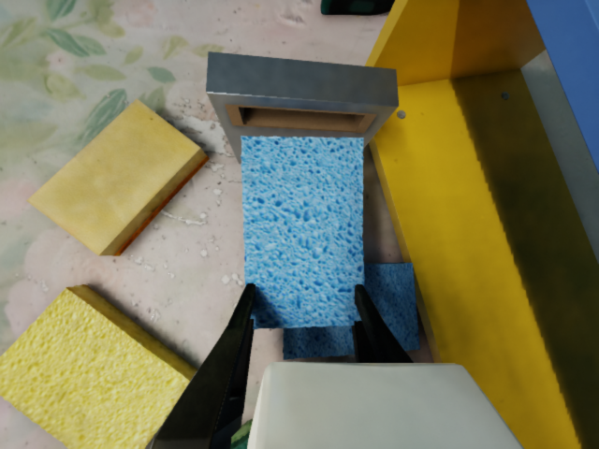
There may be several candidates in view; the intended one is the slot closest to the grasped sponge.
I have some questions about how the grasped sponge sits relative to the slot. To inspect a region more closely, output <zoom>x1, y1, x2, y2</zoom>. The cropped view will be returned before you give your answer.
<zoom>180, 10, 540, 370</zoom>
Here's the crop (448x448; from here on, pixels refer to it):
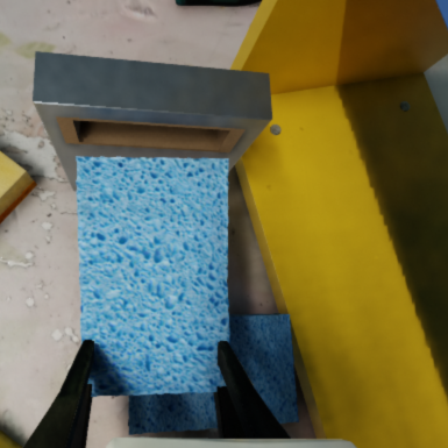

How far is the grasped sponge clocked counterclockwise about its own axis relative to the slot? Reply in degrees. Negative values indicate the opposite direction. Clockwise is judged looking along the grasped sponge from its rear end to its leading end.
4

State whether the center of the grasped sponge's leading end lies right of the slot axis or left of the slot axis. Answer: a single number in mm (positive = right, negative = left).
0

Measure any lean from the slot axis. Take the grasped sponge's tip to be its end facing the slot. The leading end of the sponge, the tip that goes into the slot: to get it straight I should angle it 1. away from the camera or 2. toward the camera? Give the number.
1

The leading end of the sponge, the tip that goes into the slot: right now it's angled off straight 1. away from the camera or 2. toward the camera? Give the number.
2

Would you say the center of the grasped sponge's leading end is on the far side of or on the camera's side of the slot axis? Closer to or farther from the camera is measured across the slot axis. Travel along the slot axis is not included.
far side

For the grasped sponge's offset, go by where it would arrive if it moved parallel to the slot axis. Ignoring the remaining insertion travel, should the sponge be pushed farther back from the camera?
No.

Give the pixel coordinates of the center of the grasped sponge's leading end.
(152, 162)

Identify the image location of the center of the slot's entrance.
(152, 136)

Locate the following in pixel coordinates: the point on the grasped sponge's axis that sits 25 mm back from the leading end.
(153, 209)

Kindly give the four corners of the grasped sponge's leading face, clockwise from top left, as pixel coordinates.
(75, 155), (229, 155), (218, 167), (82, 168)

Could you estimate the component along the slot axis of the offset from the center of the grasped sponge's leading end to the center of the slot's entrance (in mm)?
12

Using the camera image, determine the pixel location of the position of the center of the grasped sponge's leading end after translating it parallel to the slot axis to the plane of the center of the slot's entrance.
(152, 141)

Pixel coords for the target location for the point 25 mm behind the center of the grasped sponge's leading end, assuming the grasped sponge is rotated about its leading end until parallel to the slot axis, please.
(152, 207)
